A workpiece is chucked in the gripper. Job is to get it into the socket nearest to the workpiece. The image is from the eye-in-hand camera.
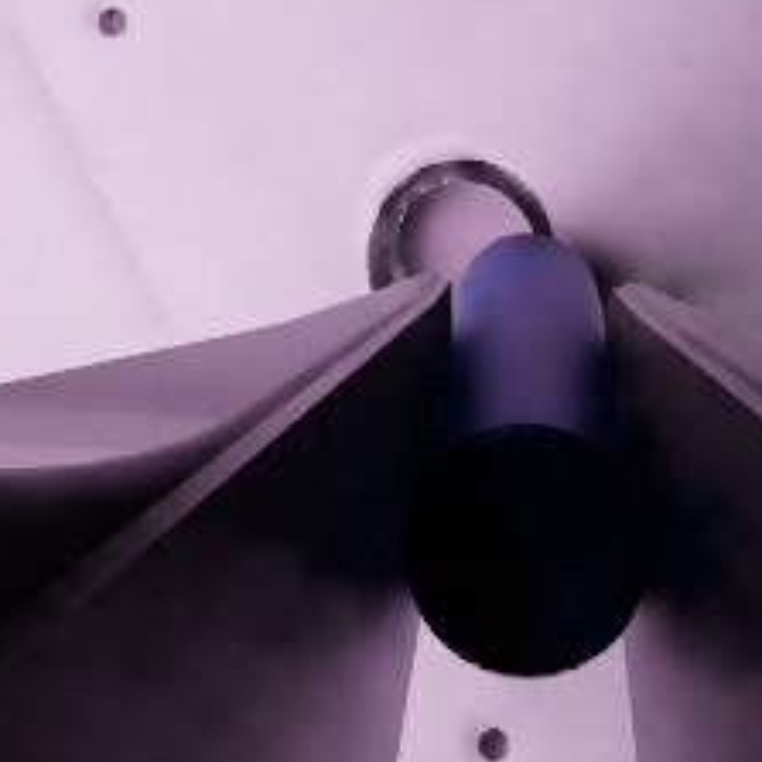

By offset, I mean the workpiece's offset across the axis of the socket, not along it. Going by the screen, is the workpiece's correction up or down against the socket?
The correction is up on the screen.
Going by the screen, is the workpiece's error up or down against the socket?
The error is down on the screen.
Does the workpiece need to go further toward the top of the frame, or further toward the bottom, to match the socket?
Further toward the top
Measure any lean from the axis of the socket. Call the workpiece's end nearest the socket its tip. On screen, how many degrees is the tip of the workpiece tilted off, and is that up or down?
3°, up
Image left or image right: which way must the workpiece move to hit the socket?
Image left
